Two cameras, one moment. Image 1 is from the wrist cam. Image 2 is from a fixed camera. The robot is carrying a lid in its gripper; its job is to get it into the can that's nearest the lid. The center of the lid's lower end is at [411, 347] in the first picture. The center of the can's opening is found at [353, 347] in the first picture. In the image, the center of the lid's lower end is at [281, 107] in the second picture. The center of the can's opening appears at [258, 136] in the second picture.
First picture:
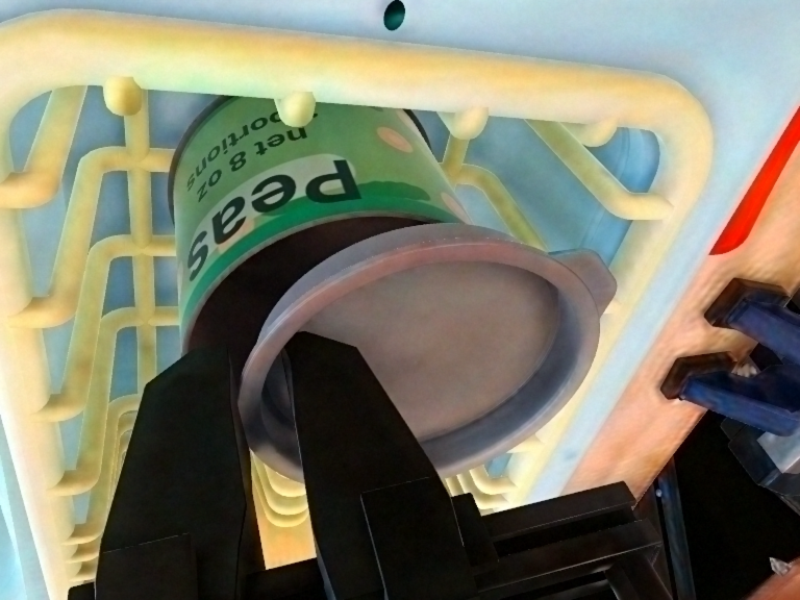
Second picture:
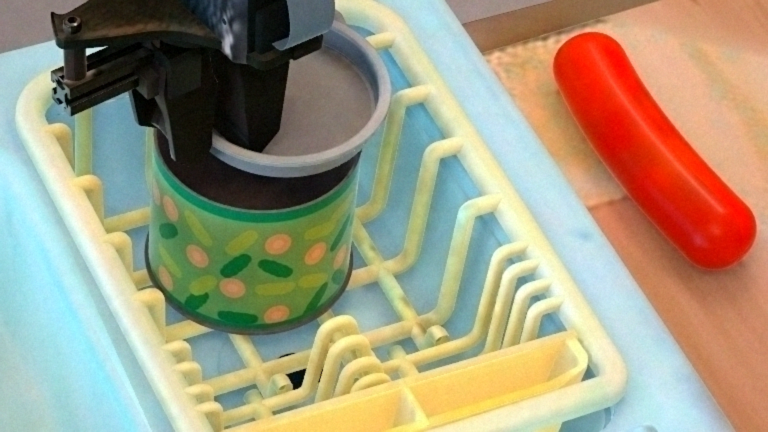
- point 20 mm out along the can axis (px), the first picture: [379, 429]
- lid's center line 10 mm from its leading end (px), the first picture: [426, 388]
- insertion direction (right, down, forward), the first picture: [-0.27, -0.66, 0.71]
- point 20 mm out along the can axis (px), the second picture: [261, 90]
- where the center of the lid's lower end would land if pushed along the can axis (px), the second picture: [280, 119]
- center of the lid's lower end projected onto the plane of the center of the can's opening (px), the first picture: [404, 328]
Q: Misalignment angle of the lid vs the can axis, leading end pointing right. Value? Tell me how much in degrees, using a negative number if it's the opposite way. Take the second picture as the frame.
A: 0
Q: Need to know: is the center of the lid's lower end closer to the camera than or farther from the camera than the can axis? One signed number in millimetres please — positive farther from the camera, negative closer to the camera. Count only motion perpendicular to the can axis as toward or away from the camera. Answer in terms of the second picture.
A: +8.4
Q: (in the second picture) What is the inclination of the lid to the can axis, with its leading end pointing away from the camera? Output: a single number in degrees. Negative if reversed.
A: +1
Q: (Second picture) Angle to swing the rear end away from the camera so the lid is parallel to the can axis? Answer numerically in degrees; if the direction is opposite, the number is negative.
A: +1
